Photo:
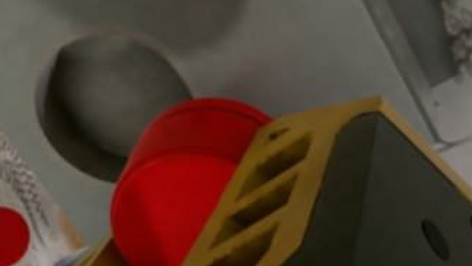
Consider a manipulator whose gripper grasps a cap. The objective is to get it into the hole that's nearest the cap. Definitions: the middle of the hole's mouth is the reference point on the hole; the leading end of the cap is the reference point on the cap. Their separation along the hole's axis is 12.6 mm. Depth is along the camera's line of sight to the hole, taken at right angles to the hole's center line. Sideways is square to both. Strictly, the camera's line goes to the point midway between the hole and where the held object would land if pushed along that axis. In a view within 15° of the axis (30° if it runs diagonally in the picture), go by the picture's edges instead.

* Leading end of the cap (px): (219, 173)
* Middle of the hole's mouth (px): (115, 113)
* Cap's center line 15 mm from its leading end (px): (203, 226)
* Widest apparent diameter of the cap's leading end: 172 px
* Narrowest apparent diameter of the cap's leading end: 142 px
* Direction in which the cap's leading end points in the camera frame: [0.15, -0.45, 0.88]
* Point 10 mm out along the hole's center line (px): (99, 140)
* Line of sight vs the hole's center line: 33°
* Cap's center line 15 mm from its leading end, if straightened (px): (203, 225)
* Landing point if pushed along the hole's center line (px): (230, 136)
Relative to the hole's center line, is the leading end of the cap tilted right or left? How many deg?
0°
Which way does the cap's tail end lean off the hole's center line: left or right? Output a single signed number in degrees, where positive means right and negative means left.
0
